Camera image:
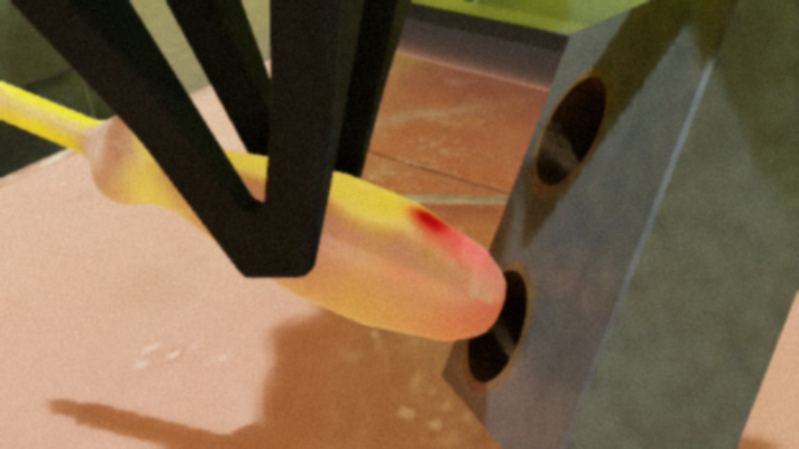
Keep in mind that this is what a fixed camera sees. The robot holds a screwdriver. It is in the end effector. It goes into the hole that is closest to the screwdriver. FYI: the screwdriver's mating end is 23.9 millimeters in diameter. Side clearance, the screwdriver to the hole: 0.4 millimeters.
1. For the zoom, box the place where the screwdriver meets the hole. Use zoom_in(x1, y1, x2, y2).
zoom_in(320, 89, 680, 449)
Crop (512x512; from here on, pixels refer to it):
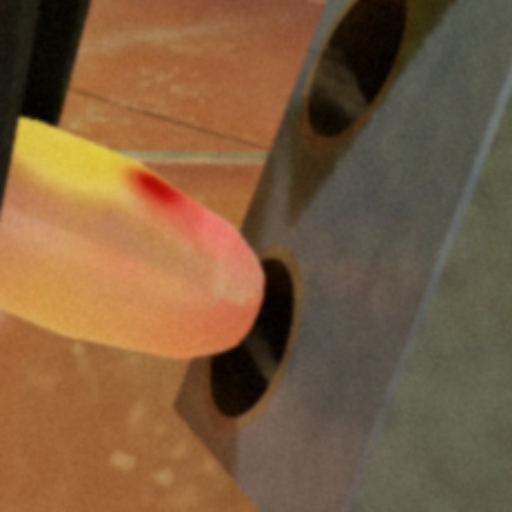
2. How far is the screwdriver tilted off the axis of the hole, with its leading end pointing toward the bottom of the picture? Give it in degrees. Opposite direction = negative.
4
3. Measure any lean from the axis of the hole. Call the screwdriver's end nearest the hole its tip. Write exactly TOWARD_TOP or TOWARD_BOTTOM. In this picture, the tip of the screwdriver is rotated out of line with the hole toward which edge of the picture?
TOWARD_BOTTOM
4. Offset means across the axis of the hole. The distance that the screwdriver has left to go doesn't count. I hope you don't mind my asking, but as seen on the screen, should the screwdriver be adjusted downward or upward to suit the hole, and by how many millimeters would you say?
Downward, 3.6 mm
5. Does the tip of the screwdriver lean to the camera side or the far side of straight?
It leans to the camera side, by 17°.
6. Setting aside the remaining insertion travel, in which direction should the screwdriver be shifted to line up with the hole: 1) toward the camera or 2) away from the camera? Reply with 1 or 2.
2
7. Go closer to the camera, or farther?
Farther.
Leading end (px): (257, 313)
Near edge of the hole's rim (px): (285, 350)
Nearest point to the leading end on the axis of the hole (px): (243, 334)
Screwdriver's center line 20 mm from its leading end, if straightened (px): (133, 270)
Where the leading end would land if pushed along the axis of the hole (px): (263, 315)
